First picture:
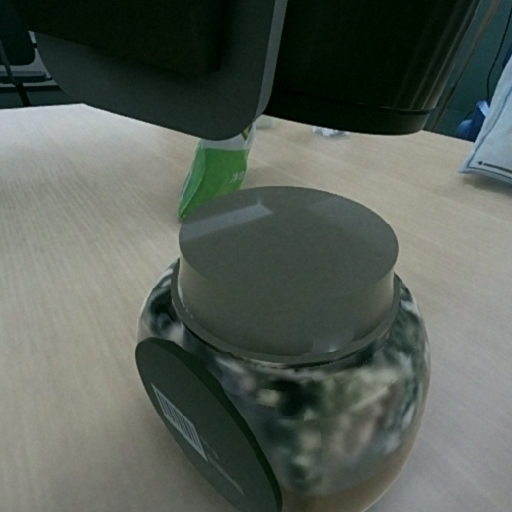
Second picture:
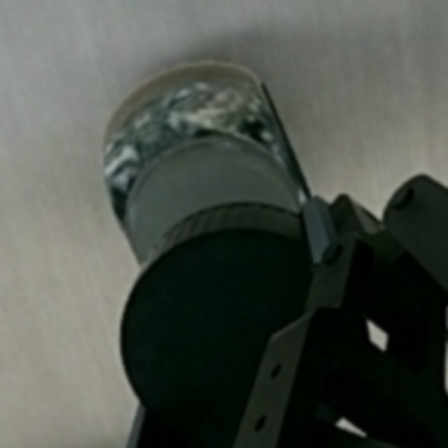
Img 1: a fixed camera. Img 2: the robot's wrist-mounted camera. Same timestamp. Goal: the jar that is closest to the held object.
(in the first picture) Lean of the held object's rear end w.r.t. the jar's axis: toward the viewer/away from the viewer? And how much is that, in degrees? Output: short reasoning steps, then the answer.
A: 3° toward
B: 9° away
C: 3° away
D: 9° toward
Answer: If it were straight, the held object would be seen about 85° from end-on
It's seen about 82° from end-on
Its rear end leans 85 - 82 = 3° toward the viewer, so its leading end points away from the viewer
Answer: A
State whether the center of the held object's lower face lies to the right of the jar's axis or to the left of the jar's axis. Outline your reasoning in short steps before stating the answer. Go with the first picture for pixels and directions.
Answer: Leading end at (265, 72), jar at (289, 227)
Gap along the axis ≈ 35.5 mm
Pushed straight on, it lands at (264, 228)
Its miss has a component of 24.9 px to the left
Scale that way ≈ 3.88 px/mm
Offset = 24.9 / 3.88 = 6.4 mm
Answer: Left
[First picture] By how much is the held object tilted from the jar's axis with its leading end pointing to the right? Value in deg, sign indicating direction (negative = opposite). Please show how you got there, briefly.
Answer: Leading end at (265, 72)
10 mm back along its center line: (277, 11)
If it were straight, that would be at (266, 9)
The difference has a component of 11.2 px to the right
At about 5.62 px/mm, that's 11.2 / 5.62 = 2.0 mm
Its rear end leans asin(2.0 / 10) = 12° that way, so its leading end points to the left
Answer: -12
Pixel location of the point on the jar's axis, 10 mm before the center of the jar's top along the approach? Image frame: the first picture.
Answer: (291, 192)
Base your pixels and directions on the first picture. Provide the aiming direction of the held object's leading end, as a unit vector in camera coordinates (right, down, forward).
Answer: [-0.24, 0.79, 0.56]
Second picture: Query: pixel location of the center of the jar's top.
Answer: (216, 239)
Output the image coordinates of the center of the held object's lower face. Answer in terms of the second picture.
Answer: (247, 309)
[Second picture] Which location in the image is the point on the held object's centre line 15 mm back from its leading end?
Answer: (245, 338)
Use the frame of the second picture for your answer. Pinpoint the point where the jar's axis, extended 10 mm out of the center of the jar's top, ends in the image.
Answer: (218, 255)
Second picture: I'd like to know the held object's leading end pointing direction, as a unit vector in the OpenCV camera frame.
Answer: [0.07, -0.19, 0.98]
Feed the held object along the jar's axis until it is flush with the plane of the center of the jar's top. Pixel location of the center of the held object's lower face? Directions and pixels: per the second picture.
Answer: (234, 243)
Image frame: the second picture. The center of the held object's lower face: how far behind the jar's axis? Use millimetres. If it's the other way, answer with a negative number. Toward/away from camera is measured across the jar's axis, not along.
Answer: 3.0
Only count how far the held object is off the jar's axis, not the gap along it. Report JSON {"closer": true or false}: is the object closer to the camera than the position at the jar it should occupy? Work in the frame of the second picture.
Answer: {"closer": false}
